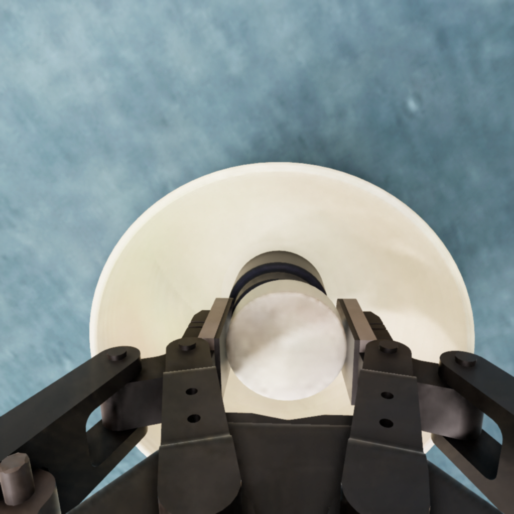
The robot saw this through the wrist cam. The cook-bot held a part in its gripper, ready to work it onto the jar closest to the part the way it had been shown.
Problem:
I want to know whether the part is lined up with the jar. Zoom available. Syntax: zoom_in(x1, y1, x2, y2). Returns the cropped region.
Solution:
zoom_in(180, 180, 390, 390)
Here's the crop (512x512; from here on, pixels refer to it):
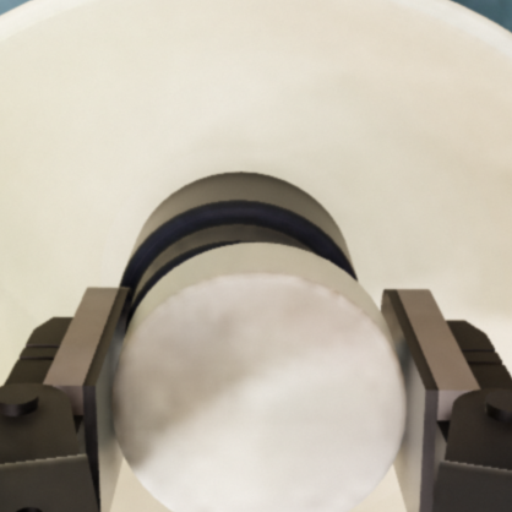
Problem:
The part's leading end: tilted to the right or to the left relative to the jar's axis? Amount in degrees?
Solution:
0 degrees
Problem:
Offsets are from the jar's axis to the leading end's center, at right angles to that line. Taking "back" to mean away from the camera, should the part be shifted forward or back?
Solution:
forward
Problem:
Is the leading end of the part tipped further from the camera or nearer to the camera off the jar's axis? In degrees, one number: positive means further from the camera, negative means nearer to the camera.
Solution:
0
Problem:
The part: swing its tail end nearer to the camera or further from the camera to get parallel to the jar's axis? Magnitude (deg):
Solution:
0 degrees
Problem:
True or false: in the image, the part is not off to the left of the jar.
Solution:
True
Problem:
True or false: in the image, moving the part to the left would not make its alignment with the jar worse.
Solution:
True
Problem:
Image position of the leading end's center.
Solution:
(257, 370)
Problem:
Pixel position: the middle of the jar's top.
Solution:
(237, 355)
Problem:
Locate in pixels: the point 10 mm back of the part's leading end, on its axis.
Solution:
(258, 402)
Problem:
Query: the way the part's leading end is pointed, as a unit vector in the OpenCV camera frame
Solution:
[0.06, -0.27, 0.96]
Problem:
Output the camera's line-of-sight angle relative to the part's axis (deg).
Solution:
26 degrees
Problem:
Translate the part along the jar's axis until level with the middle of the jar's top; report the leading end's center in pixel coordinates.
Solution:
(257, 364)
